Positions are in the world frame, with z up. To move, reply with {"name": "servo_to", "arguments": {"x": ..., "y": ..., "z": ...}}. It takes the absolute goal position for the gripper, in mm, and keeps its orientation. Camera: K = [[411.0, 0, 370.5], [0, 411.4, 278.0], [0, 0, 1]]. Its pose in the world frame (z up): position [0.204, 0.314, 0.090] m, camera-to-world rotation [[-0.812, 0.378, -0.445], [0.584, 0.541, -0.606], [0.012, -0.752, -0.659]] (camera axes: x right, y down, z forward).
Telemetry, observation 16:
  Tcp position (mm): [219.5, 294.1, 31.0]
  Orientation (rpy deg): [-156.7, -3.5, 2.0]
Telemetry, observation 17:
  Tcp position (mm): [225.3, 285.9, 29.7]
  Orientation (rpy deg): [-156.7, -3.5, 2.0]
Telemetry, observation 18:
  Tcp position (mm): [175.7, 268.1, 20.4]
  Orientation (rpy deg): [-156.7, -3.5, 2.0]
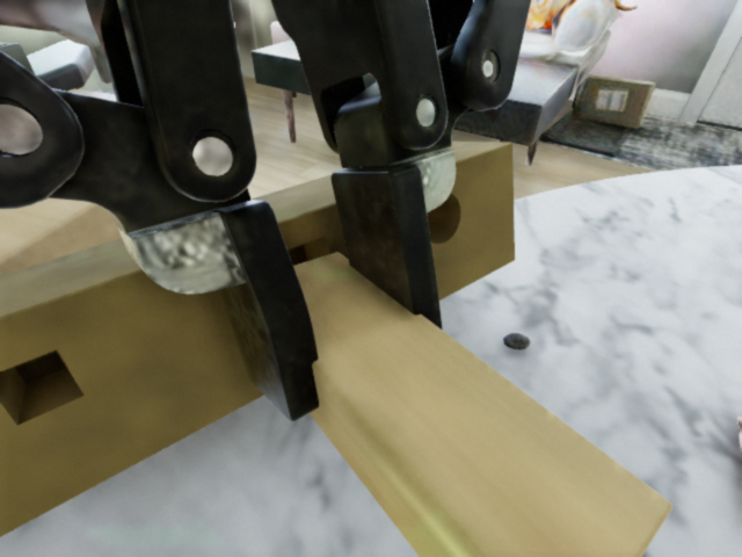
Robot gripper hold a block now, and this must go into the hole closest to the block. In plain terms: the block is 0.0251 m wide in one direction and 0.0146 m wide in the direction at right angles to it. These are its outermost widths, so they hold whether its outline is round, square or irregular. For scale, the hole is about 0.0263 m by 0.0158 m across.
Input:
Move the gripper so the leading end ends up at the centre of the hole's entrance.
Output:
{"name": "servo_to", "arguments": {"x": 175.7, "y": 263.8, "z": 19.6}}
